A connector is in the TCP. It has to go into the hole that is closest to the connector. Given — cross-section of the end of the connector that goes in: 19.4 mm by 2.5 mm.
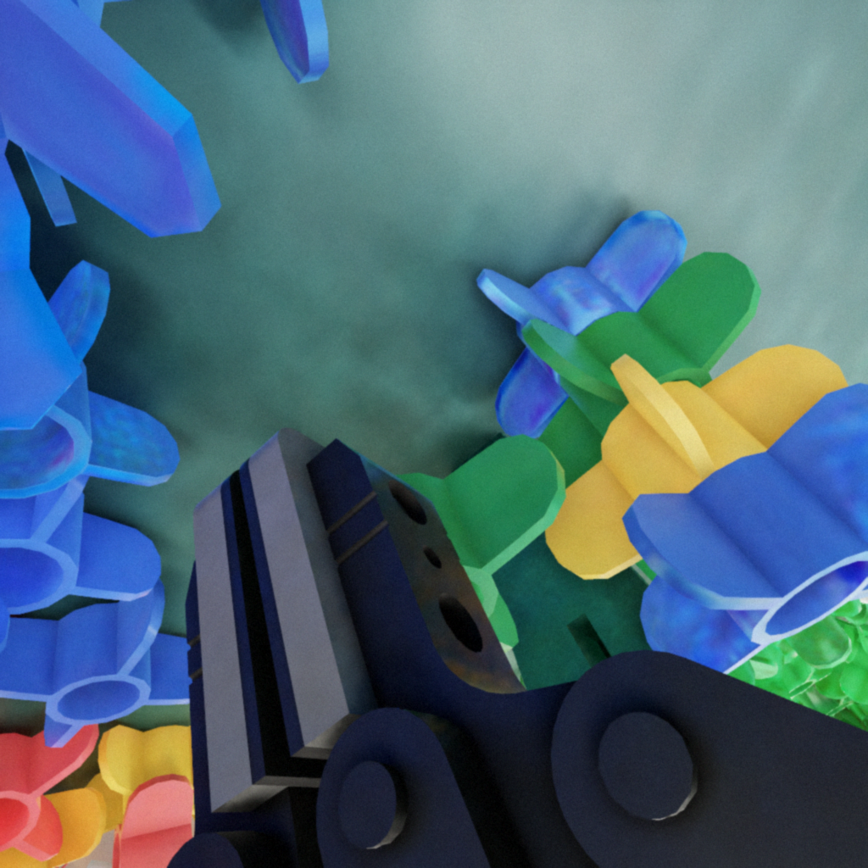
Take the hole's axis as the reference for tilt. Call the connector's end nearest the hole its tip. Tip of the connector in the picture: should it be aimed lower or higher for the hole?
higher

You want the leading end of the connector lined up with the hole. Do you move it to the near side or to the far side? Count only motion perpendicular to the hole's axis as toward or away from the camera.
Near side

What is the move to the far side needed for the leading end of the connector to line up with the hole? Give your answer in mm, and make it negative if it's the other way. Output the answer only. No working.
-13.3

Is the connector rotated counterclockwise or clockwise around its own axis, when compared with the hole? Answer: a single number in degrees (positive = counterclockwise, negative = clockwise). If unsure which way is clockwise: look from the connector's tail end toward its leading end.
-1

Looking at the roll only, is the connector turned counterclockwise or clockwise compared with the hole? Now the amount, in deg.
1° clockwise

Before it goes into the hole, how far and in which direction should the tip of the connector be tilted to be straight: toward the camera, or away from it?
5° away from the camera

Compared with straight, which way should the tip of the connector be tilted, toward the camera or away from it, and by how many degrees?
Away from the camera, 5°

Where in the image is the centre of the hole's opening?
[603, 666]

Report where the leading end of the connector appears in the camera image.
[505, 618]

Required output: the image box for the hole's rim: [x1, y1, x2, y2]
[566, 612, 645, 725]

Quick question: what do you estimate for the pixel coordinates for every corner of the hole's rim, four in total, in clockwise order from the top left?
[566, 625], [584, 612], [645, 712], [624, 725]

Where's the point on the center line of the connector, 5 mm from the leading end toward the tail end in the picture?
[491, 610]

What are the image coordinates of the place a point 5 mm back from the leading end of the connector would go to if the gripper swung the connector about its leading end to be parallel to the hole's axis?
[492, 612]

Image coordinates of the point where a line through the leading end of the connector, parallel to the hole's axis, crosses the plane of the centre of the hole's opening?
[546, 637]
